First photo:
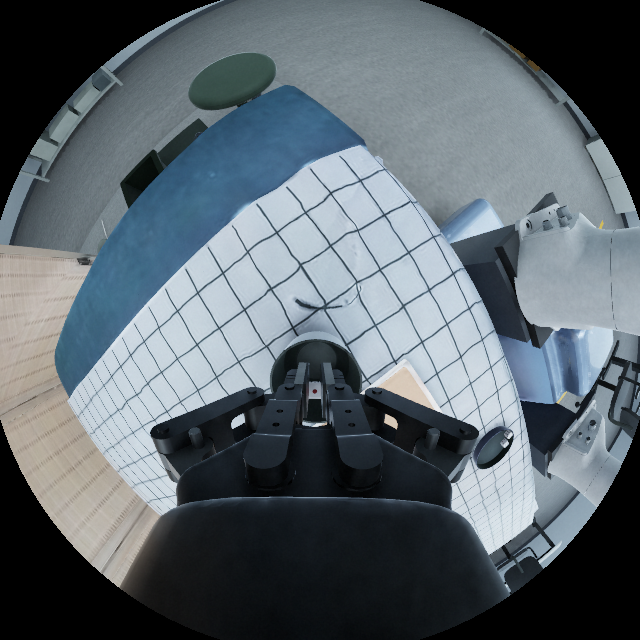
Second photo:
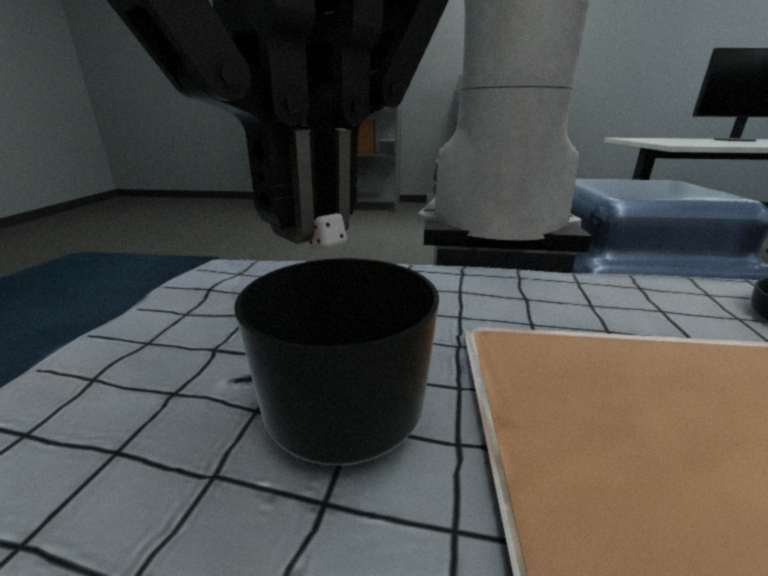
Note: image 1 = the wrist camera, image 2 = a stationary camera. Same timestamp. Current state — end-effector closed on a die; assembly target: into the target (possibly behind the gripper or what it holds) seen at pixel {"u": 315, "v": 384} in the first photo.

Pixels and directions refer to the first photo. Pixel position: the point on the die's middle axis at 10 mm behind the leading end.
[314, 391]
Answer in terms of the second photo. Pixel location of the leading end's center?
[328, 246]
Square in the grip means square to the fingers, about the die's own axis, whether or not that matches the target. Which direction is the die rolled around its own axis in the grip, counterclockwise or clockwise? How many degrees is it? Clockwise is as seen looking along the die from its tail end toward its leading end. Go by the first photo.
0°
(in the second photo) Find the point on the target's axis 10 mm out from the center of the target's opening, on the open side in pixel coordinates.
[338, 268]
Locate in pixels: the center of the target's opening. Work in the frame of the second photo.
[339, 292]
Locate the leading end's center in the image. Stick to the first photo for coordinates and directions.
[314, 388]
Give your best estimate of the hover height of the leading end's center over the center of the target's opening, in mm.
18 mm
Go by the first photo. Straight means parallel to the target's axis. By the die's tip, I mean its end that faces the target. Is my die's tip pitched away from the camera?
Yes.
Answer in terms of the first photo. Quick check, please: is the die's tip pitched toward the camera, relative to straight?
No
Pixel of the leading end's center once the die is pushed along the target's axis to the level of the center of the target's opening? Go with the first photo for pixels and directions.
[315, 379]
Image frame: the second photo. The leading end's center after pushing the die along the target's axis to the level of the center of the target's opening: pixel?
[331, 289]
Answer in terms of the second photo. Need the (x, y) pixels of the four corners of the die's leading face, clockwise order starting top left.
[308, 250], [331, 243], [349, 242], [325, 249]
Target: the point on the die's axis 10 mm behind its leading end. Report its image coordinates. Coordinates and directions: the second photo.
[323, 219]
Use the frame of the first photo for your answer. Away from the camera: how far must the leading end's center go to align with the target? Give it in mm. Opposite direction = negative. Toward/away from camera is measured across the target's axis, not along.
+4
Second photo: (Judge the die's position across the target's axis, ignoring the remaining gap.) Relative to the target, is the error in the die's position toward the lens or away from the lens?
Away from the lens
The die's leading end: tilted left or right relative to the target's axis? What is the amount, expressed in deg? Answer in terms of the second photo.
right, 9°
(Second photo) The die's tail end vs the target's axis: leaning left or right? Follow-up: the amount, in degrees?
left, 9°
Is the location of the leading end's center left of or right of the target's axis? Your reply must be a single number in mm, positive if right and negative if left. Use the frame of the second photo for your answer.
-3
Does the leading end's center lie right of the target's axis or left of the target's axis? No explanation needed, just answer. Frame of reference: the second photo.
left
